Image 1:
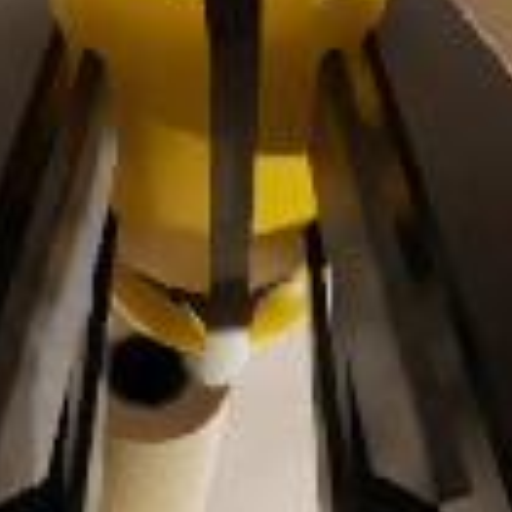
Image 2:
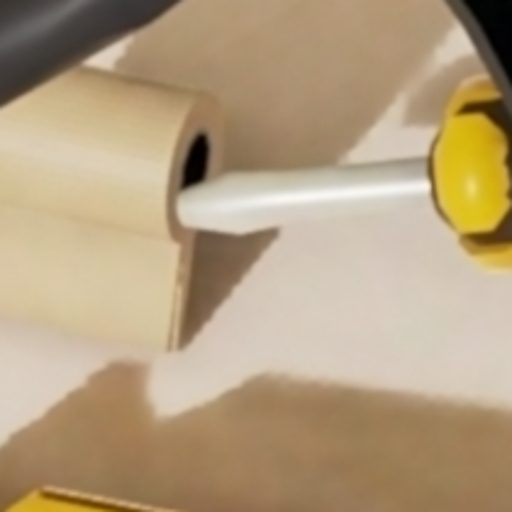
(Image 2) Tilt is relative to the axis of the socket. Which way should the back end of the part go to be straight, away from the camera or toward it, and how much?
Away from the camera, 7 degrees.
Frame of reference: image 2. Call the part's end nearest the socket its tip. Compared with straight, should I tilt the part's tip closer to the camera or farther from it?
Closer to the camera.
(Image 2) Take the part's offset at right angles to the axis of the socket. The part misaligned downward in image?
Yes
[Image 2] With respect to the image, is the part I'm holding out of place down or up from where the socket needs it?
down
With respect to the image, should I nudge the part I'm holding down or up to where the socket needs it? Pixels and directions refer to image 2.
up
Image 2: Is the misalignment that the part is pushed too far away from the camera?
No
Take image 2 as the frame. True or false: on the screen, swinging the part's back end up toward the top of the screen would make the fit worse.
True
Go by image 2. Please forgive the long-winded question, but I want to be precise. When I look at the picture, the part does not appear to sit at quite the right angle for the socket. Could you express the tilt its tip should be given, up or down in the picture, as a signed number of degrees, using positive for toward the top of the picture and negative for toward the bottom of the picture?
+17°
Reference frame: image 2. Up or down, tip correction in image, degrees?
Up 17°
